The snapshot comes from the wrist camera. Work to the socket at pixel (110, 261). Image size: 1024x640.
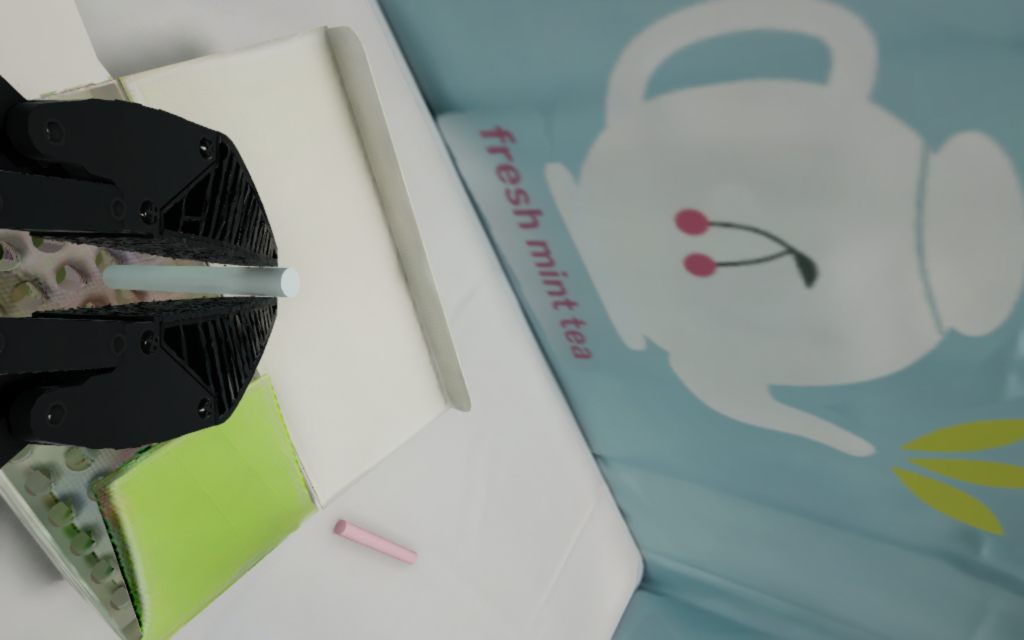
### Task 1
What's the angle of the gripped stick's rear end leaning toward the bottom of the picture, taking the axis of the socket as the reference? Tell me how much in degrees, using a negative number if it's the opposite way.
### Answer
-7

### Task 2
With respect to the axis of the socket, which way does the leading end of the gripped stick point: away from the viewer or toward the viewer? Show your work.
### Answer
If it were straight, the gripped stick would be seen about 20° from end-on
It's seen about 39° from end-on
Its rear end leans 39 - 20 = 19° away from the viewer, so its leading end points toward the viewer
So: Toward

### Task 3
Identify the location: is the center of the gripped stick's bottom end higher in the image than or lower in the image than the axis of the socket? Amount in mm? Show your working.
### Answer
Leading end at (112, 276), socket at (110, 261)
Gap along the axis ≈ 3.7 mm
Pushed straight in, it lands at (108, 275)
Its miss has a component of 14.4 px toward the bottom of the picture
Scale that way ≈ 3.03 px/mm
Offset = 14.4 / 3.03 = 4.8 mm
So: Lower, 4.8 mm
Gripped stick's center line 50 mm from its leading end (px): (234, 280)
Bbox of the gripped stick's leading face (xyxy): [101, 265, 123, 288]
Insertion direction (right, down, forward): [-0.77, -0.13, 0.62]
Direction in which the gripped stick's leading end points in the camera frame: [-0.94, -0.05, 0.34]
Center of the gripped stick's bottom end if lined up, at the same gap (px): (114, 262)
